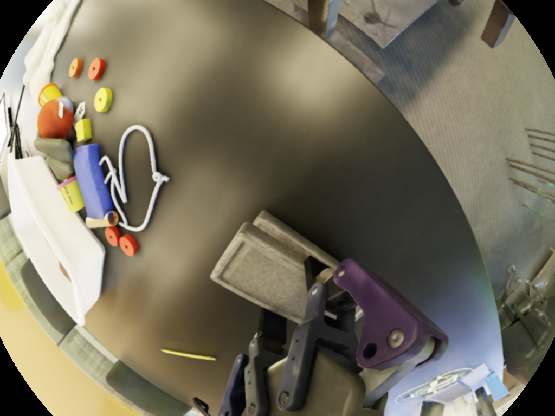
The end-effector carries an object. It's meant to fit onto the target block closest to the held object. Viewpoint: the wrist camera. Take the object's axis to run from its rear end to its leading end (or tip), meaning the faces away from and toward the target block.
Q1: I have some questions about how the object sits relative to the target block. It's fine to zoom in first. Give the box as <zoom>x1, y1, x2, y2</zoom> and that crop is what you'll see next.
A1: <zoom>210, 170, 420, 380</zoom>
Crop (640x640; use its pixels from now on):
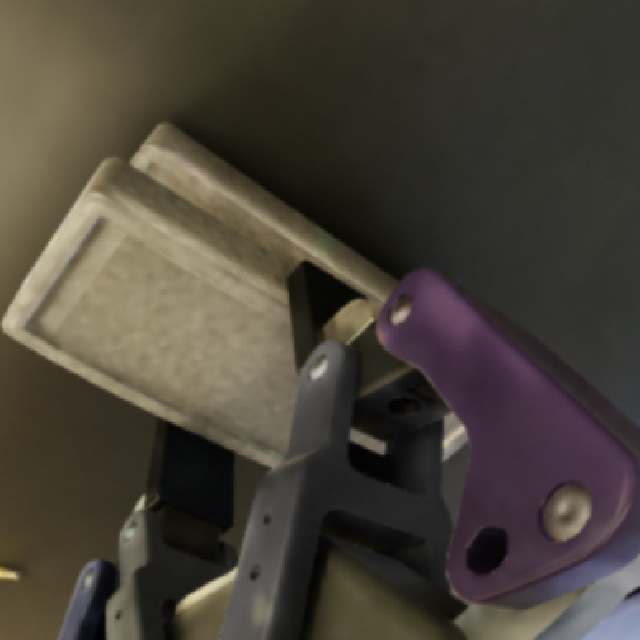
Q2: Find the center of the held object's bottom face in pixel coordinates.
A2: (258, 328)
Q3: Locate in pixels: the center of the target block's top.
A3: (268, 304)
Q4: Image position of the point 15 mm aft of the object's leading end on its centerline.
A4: (261, 362)
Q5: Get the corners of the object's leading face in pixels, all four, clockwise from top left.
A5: (113, 151), (460, 360), (363, 448), (30, 276)
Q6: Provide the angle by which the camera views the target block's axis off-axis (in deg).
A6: 37
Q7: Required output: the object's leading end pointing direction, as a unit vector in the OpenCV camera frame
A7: [0.02, -0.32, 0.95]
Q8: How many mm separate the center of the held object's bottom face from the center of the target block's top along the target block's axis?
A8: 25.1 mm
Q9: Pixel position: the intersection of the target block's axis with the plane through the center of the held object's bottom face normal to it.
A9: (261, 354)
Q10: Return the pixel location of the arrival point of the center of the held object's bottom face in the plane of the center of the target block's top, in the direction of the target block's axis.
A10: (265, 279)
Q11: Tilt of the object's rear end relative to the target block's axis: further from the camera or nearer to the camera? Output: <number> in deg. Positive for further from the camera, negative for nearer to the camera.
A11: -2
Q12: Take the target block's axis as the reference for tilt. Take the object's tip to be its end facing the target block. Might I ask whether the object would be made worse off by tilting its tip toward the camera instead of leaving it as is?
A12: No
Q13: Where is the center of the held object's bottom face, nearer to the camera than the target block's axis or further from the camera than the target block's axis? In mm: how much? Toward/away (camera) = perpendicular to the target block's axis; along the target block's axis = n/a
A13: 9.8 mm nearer
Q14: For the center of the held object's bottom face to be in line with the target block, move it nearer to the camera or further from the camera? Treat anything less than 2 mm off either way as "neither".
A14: Further
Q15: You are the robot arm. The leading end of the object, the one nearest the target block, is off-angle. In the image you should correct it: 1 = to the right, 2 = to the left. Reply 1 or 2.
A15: 1
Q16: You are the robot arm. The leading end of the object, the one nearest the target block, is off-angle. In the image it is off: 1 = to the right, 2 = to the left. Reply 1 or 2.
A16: 2
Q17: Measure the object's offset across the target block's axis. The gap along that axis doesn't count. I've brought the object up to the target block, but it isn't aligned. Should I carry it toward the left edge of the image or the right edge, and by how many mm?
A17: The right edge, 1.9 mm
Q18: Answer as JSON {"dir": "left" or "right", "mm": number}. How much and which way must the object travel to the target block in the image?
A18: {"dir": "right", "mm": 1.9}
